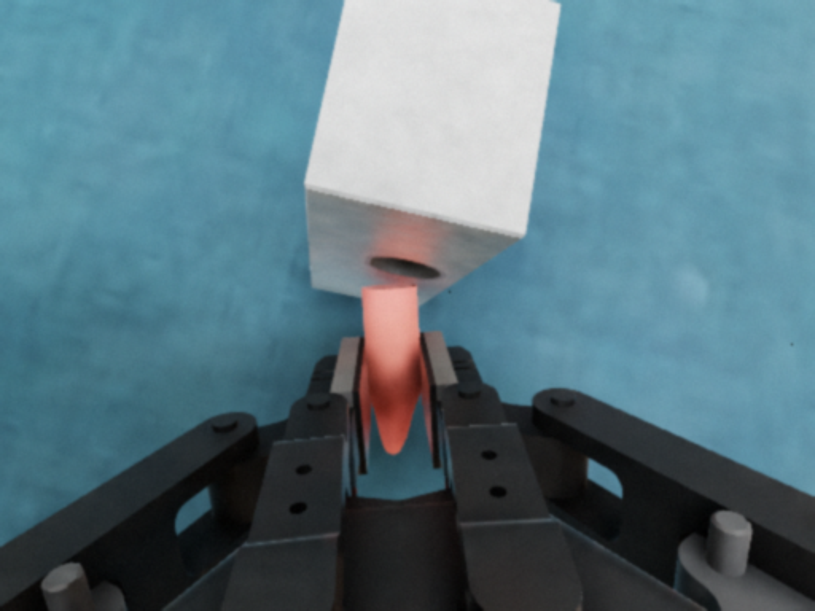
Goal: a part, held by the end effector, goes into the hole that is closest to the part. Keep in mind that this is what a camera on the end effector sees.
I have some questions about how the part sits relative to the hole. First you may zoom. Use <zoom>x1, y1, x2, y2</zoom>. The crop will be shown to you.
<zoom>260, 230, 530, 500</zoom>
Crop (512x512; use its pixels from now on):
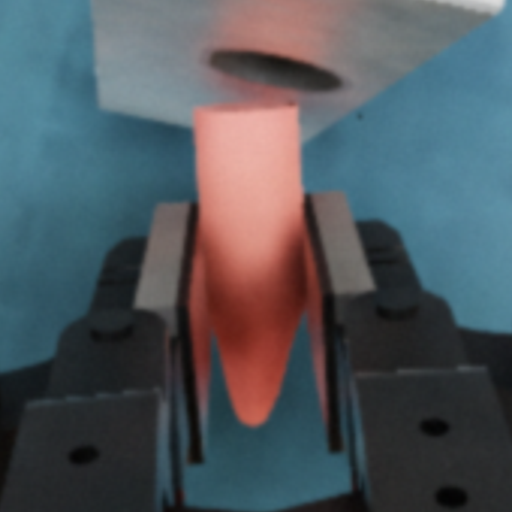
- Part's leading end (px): (244, 106)
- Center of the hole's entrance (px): (274, 71)
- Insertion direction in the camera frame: [0.18, -0.97, 0.15]
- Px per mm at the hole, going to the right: 7.4
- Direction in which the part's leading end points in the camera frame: [-0.05, -0.99, -0.12]
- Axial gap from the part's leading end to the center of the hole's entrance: 3 mm
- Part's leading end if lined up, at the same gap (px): (270, 93)
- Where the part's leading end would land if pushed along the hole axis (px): (248, 85)
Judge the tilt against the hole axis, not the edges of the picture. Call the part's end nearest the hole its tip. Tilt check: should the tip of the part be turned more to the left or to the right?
right
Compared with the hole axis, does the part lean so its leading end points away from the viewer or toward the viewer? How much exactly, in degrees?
16° toward
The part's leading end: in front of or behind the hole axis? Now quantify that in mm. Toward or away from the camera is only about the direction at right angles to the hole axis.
13 mm behind
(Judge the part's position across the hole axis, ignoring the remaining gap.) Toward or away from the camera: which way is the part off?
Away from the camera
